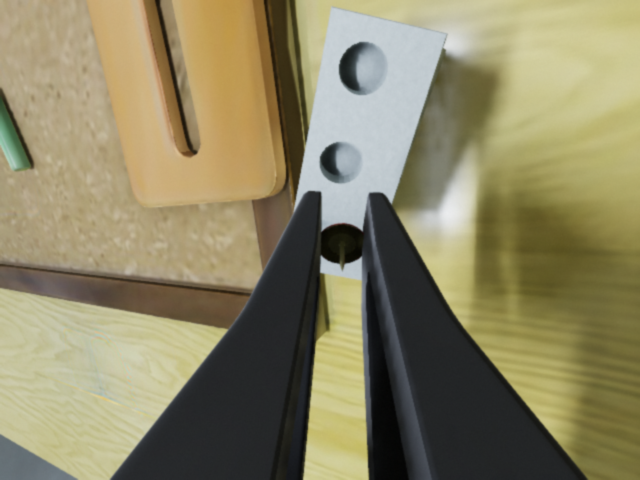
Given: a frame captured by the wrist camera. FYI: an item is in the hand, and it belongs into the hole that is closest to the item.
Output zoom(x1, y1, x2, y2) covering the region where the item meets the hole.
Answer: zoom(230, 50, 440, 260)
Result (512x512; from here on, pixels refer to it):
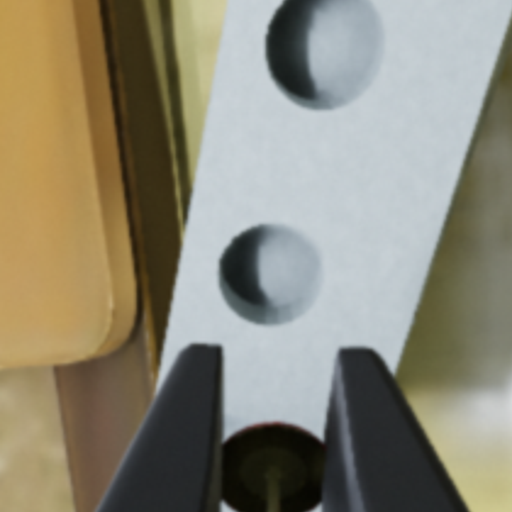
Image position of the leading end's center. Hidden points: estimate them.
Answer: (272, 458)
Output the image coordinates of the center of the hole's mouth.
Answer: (270, 276)
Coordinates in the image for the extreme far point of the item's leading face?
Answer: (274, 501)
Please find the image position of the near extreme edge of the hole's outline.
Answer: (268, 223)
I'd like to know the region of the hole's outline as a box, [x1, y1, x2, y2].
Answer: [217, 223, 323, 325]
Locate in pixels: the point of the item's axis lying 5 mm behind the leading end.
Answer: (273, 493)
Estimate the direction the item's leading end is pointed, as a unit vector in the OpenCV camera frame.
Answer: [0.04, -0.61, 0.79]
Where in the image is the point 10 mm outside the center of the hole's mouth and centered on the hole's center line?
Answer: (272, 305)
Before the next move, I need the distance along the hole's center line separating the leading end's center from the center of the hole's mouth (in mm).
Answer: 33.5 mm
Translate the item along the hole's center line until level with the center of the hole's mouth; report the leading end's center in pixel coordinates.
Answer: (268, 322)
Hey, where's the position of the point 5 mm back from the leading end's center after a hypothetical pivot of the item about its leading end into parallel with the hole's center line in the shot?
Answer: (273, 487)
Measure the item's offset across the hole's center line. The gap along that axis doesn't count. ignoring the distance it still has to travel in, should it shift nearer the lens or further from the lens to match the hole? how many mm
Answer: nearer the lens, 5.8 mm
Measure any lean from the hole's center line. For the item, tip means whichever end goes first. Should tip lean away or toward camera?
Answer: away
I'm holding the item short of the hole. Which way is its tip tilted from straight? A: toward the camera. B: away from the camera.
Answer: A
